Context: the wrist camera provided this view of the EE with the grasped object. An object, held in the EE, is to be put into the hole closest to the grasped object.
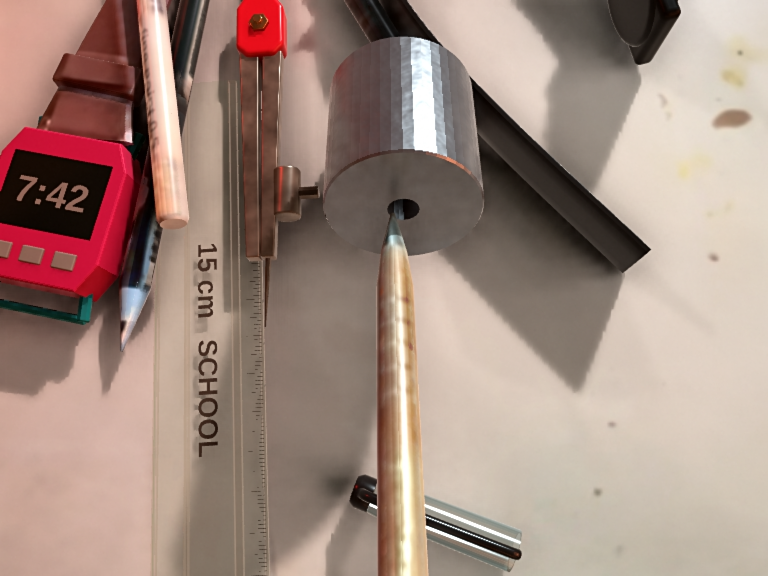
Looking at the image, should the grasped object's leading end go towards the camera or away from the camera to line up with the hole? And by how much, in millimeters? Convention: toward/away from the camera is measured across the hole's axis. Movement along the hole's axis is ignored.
1 mm away
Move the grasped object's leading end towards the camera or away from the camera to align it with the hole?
away
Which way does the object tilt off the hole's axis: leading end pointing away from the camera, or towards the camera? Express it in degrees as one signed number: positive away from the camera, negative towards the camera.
+8
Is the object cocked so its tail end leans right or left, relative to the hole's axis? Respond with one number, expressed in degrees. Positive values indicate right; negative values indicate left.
+1
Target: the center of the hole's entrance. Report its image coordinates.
(403, 209)
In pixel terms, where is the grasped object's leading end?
(392, 214)
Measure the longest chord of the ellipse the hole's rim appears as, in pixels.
32
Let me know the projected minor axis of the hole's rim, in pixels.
21
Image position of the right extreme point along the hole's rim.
(419, 209)
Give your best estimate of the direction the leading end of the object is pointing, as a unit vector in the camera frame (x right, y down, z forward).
[-0.01, -0.75, 0.66]
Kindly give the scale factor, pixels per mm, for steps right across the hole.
4.5
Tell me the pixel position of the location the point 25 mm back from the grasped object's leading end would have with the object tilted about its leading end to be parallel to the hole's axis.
(393, 310)
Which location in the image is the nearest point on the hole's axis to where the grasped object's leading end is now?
(403, 216)
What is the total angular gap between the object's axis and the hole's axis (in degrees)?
8
